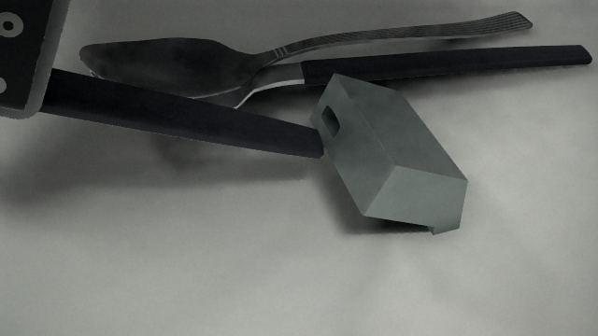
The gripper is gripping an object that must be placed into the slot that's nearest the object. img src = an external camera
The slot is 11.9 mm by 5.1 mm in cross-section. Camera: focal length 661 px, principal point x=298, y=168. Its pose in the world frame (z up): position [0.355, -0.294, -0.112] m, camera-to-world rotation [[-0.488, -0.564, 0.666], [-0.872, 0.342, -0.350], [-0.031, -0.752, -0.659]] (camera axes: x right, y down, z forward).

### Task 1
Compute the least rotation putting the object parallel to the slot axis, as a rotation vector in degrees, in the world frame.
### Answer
[0, 0, 0]
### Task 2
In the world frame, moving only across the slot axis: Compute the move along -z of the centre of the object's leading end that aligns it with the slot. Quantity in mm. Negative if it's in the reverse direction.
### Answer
-6.2
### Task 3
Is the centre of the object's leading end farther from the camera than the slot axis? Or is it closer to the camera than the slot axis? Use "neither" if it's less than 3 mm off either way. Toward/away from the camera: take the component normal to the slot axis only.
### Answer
neither
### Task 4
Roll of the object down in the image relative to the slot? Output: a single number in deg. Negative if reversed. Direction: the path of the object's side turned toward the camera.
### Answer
16
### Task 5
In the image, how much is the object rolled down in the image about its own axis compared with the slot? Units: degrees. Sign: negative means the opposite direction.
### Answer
16
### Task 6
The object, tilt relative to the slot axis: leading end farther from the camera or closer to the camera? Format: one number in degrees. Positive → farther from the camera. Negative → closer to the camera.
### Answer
0
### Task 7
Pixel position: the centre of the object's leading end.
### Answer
x=321, y=144
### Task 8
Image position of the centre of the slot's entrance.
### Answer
x=330, y=120
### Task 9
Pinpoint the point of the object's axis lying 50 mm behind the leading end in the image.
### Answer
x=162, y=111
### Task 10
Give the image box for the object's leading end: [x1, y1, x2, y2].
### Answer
[315, 130, 326, 159]
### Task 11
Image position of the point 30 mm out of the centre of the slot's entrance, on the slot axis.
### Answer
x=241, y=99
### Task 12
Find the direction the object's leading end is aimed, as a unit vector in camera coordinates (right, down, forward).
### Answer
[0.85, 0.16, 0.50]
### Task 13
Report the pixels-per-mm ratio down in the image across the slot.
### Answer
3.3
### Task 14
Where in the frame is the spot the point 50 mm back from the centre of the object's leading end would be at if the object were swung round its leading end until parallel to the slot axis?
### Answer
x=162, y=110
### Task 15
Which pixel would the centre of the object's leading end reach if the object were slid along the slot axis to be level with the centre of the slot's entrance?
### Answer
x=323, y=145
